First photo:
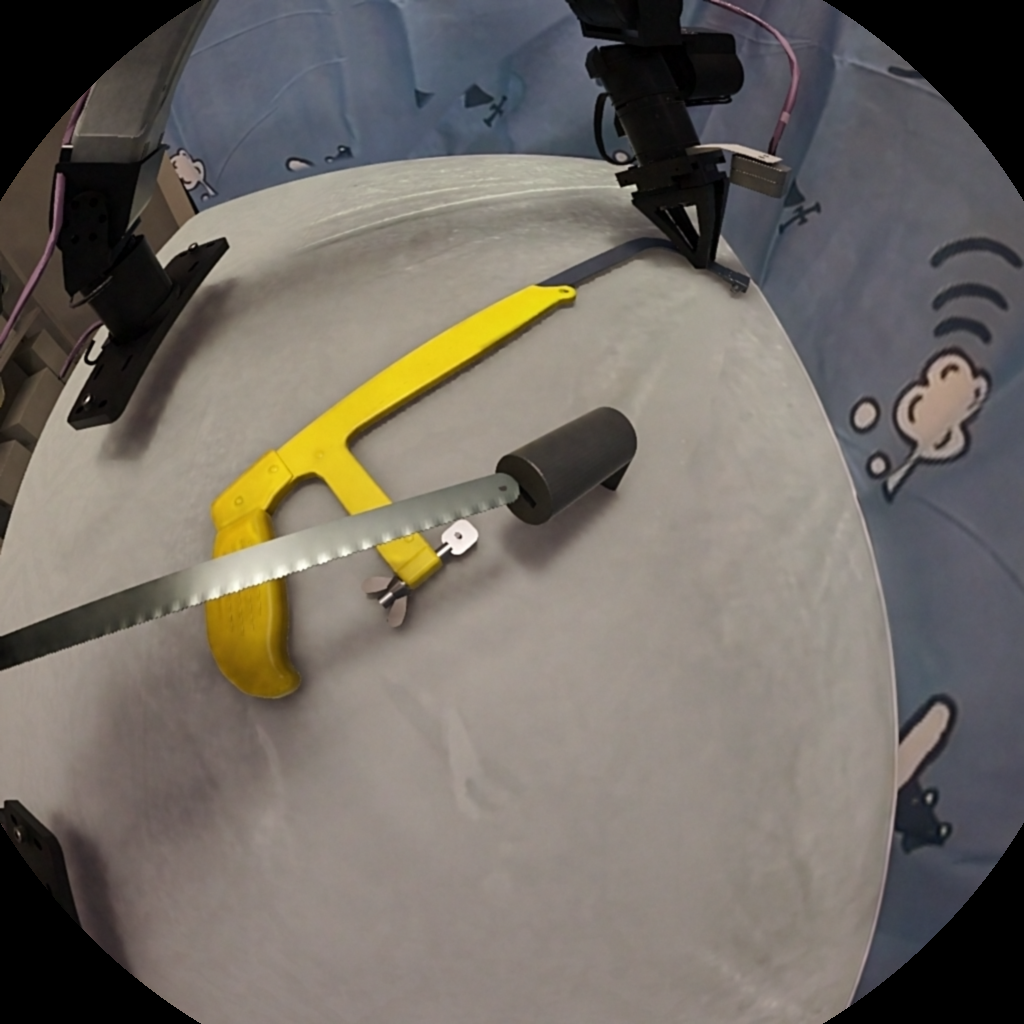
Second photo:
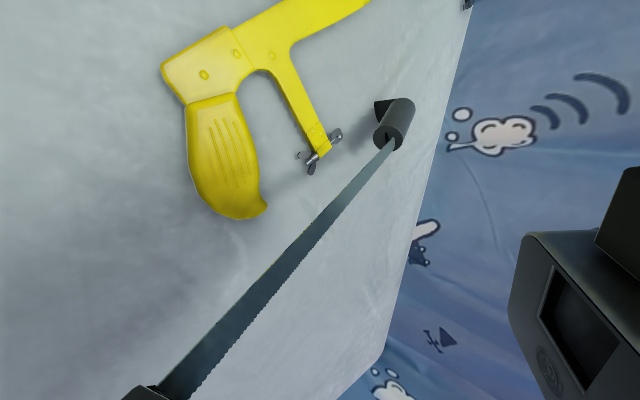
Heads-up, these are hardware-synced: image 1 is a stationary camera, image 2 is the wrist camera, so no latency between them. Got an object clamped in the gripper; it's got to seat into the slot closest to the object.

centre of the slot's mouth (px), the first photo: (521, 491)
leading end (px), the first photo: (517, 483)
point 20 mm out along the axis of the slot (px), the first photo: (479, 517)
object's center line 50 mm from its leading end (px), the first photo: (372, 528)
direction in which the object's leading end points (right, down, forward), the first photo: [0.84, -0.28, 0.46]
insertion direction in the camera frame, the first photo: [0.70, -0.46, 0.55]
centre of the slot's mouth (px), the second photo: (387, 139)
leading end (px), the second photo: (394, 141)
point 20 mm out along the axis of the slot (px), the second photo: (381, 151)
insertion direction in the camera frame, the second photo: [0.46, -0.71, 0.53]
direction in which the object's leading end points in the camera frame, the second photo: [0.54, -0.53, 0.66]
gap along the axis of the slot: 5.4 mm
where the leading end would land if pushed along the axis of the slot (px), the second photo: (396, 138)
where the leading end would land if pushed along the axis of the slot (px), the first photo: (528, 477)

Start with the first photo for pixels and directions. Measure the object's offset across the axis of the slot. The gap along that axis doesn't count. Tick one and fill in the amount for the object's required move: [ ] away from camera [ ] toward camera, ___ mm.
Away from camera, 7.6 mm

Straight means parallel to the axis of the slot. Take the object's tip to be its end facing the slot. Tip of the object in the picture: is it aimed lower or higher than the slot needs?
lower

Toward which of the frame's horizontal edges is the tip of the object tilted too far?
Toward the bottom edge

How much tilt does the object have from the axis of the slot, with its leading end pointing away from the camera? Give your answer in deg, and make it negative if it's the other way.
-5

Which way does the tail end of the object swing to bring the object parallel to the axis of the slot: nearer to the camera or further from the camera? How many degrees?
nearer, 5°

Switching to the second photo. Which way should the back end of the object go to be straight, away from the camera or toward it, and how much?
Away from the camera, 12 degrees.

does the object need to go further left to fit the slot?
yes
